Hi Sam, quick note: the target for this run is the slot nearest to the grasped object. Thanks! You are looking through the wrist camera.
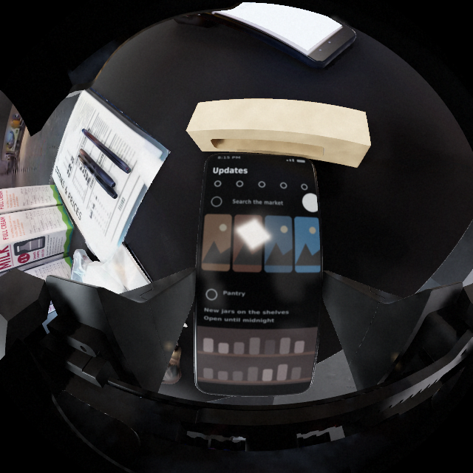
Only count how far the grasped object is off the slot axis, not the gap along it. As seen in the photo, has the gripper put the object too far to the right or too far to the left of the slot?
It has put it too far to the left.
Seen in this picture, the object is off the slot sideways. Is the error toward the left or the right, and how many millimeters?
Toward the left, 2 mm
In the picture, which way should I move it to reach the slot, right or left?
right
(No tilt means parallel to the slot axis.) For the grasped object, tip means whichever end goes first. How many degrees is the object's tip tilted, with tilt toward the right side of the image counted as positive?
-10°
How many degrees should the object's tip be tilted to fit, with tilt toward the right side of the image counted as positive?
10°
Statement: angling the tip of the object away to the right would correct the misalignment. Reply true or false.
true
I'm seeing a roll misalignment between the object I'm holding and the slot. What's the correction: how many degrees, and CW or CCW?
12° CCW
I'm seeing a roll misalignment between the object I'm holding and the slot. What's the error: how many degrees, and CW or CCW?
12° CW
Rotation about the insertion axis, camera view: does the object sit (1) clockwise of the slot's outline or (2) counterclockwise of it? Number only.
1
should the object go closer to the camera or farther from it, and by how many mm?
closer to the camera, 5 mm
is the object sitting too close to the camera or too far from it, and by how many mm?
too far from the camera, 5 mm
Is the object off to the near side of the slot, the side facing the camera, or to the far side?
far
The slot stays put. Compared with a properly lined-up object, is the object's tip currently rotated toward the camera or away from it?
The tip is rotated 4° away from the camera.
